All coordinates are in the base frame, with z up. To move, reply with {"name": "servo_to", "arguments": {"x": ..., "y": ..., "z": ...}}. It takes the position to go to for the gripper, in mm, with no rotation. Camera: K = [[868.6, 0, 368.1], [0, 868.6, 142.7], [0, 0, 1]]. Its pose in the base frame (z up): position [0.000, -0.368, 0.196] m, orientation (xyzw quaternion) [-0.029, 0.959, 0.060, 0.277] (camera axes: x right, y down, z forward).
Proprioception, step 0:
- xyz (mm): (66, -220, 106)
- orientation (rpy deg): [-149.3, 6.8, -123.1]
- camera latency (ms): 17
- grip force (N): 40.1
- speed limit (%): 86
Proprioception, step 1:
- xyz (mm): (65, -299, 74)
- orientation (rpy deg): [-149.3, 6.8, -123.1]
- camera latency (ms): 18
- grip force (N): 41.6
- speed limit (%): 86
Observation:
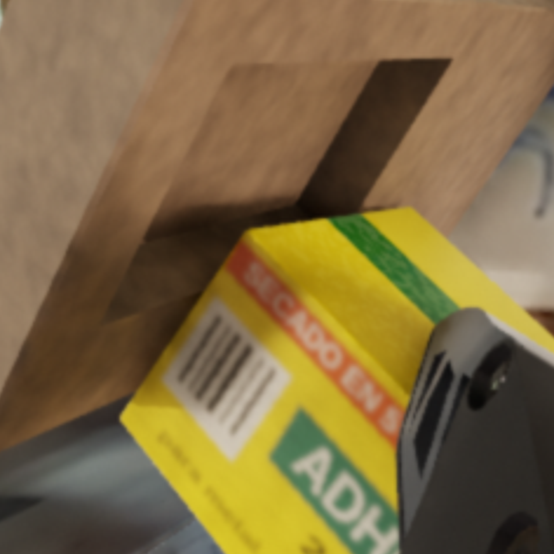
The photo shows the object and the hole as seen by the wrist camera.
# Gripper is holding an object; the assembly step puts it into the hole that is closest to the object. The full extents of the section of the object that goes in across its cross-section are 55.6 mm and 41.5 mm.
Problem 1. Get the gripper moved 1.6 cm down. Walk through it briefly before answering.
Now at (65, -299, 74)
Move by (0, 0, -16)
x: 65 + 0 = 65
y: -299 + 0 = -299
z: 74 - 16 = 58
Final answer: {"name": "servo_to", "arguments": {"x": 65, "y": -299, "z": 58}}
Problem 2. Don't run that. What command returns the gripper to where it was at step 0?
{"name": "servo_to", "arguments": {"x": 66, "y": -220, "z": 106}}
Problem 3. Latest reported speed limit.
86%
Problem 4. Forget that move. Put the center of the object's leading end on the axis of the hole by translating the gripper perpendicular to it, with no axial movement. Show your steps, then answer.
Now at (65, -299, 74)
Move by (-17, -26, 16)
x: 65 - 17 = 48
y: -299 - 26 = -325
z: 74 + 16 = 90
Final answer: {"name": "servo_to", "arguments": {"x": 48, "y": -325, "z": 90}}
